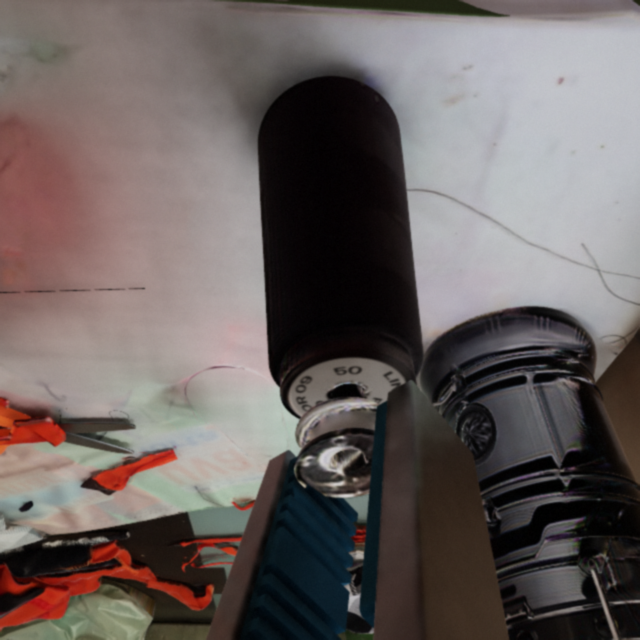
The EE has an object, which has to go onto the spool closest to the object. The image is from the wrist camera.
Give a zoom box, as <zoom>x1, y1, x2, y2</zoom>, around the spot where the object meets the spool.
<zoom>200, 230, 520, 550</zoom>
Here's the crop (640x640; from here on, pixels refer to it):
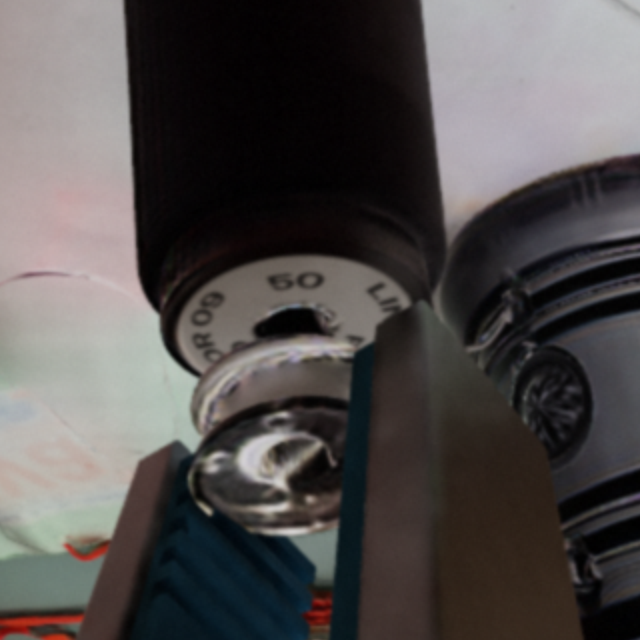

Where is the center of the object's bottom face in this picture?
(288, 398)

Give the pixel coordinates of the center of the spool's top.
(296, 327)

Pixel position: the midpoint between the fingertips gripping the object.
(335, 461)

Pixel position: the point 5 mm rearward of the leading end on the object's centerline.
(293, 437)

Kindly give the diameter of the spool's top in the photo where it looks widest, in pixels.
274 px

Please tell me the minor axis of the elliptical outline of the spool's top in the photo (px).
156 px

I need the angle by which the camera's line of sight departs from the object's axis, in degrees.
52°

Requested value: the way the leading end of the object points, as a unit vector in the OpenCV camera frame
[-0.07, -0.65, 0.76]

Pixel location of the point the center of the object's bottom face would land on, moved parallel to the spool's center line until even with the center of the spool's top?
(283, 310)

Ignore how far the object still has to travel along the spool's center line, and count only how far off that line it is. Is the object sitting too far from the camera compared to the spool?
No

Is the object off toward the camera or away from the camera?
toward the camera

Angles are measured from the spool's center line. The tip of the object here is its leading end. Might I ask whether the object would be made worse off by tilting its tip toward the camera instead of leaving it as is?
No

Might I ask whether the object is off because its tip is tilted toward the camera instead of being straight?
No
